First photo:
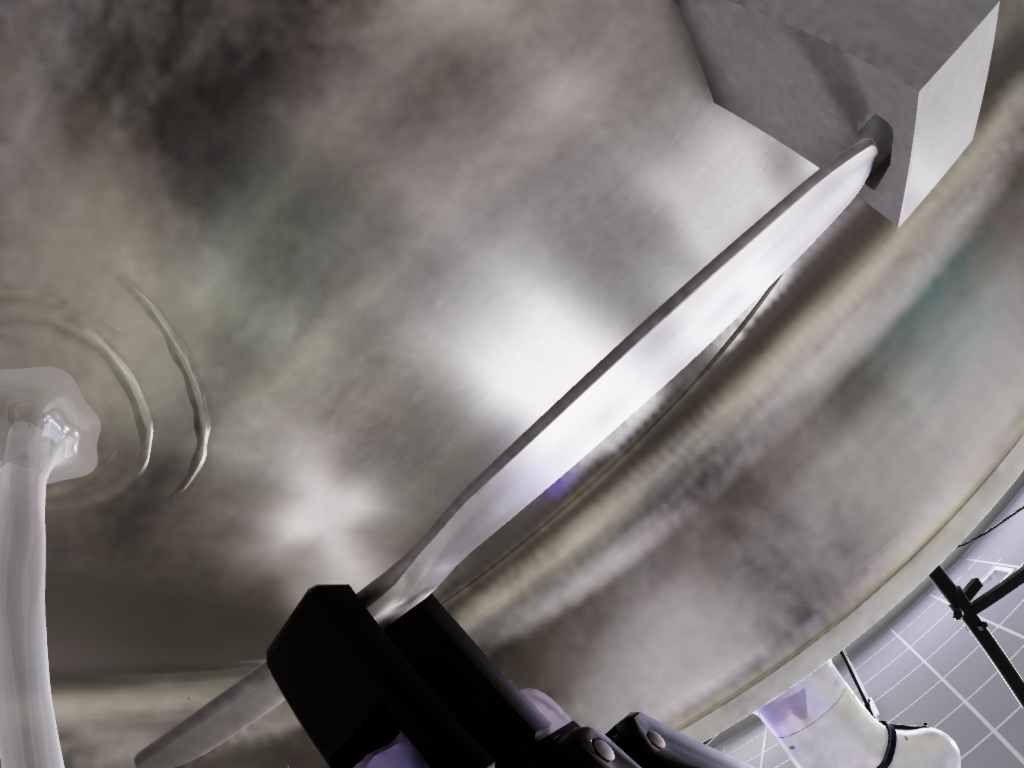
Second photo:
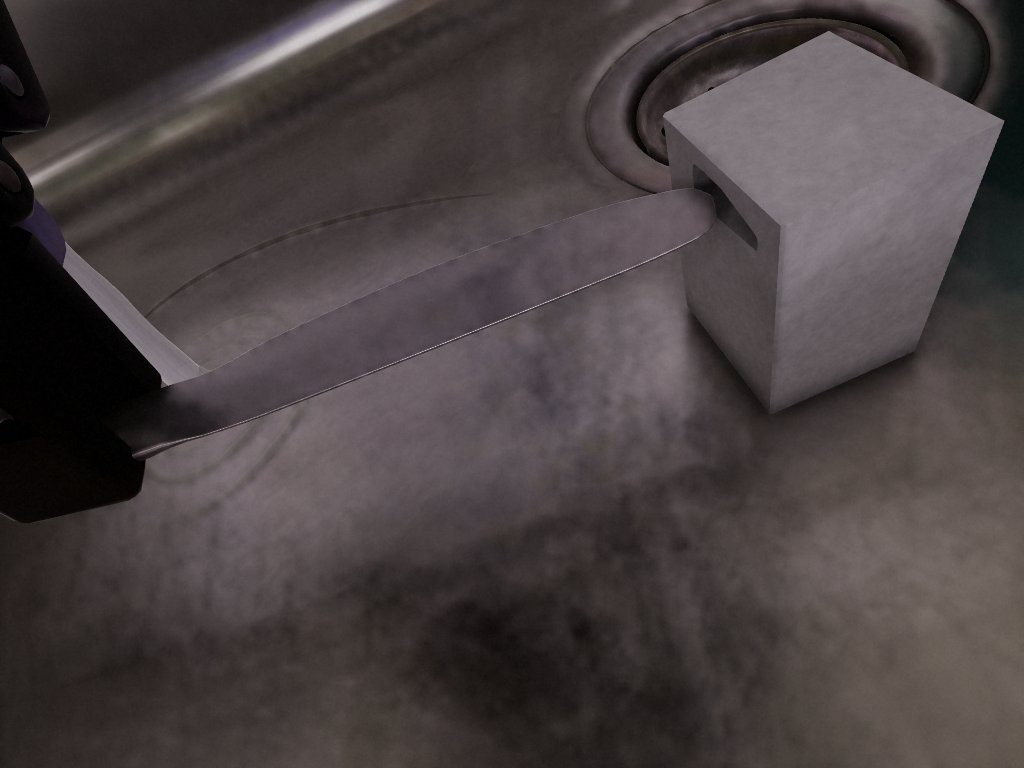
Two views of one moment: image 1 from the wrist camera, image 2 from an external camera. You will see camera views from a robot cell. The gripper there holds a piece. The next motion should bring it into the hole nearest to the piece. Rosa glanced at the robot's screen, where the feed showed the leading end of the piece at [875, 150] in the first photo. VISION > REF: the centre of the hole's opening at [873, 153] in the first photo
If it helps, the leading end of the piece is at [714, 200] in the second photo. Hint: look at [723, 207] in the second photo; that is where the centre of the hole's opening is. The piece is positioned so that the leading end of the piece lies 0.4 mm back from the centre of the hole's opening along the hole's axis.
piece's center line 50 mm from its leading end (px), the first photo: [665, 360]
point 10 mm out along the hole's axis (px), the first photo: [839, 189]
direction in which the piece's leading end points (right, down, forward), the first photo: [0.72, -0.67, -0.16]
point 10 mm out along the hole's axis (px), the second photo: [665, 235]
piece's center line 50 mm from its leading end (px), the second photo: [430, 312]
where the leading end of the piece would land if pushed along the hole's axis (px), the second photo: [717, 198]
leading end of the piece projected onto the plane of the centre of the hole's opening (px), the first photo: [876, 149]

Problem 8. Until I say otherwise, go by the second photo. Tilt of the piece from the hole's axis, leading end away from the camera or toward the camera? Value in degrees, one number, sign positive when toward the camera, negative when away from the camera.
1

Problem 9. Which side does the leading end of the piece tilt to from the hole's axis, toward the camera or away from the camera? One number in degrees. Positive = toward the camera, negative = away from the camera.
1

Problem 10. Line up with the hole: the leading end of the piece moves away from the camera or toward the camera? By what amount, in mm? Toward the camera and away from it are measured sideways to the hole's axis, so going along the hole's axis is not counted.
toward, 0.9 mm

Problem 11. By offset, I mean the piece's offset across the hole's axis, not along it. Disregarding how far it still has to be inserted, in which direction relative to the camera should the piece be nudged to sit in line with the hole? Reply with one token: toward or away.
toward

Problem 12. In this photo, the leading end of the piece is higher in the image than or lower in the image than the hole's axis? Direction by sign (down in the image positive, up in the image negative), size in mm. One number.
-1.7

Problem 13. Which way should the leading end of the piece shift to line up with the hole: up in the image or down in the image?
down

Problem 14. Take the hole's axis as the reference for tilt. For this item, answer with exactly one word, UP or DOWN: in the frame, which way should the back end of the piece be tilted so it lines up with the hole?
DOWN

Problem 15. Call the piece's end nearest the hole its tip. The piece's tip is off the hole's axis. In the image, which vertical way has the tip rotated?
Down

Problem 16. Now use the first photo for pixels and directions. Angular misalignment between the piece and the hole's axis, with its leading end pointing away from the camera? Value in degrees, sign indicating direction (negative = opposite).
5
